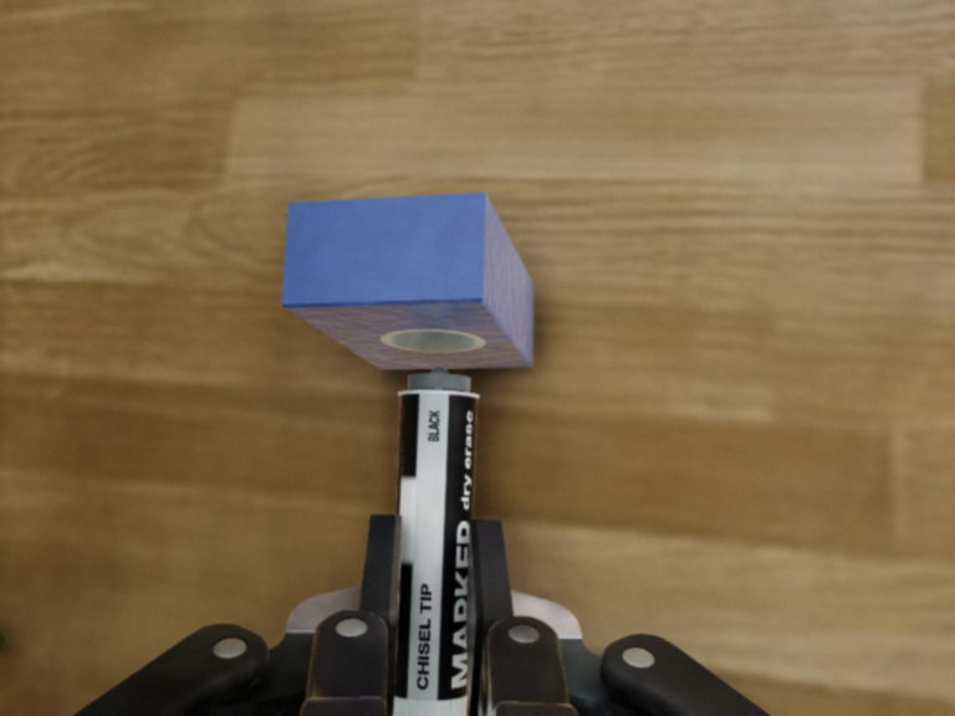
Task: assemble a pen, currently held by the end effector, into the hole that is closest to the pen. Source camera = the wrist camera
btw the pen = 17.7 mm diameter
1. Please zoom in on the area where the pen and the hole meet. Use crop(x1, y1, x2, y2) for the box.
crop(150, 180, 550, 580)
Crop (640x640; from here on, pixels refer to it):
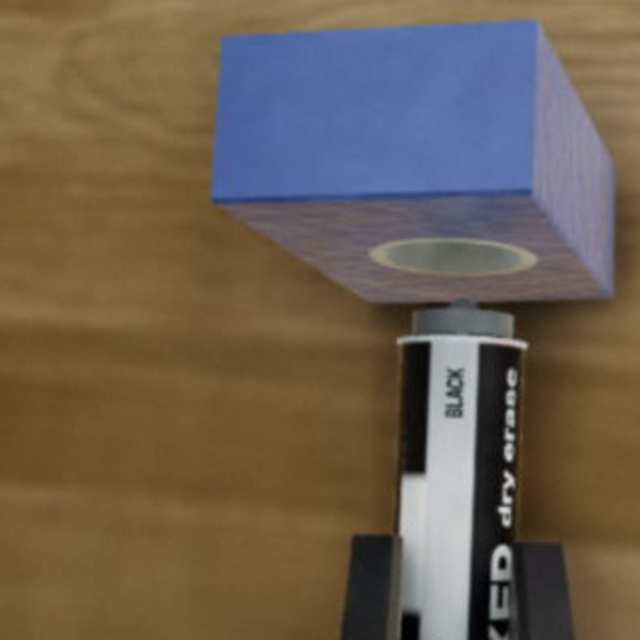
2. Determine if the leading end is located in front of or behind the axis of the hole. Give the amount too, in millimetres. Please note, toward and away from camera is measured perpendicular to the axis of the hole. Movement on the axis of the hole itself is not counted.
6.3 mm behind
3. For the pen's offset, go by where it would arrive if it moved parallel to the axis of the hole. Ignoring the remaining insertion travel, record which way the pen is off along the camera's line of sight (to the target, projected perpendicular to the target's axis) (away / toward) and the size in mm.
Away, 6.3 mm
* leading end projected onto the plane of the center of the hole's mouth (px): (464, 268)
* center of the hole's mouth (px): (453, 257)
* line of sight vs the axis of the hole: 77 deg
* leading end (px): (463, 296)
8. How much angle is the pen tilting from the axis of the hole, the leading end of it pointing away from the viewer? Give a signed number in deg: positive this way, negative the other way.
-4
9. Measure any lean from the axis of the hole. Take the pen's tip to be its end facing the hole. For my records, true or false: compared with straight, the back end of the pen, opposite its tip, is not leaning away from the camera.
False
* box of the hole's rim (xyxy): [382, 241, 525, 273]
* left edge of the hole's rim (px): (381, 255)
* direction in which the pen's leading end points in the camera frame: [0.03, -0.99, 0.14]
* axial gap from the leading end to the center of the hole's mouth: 4.0 mm
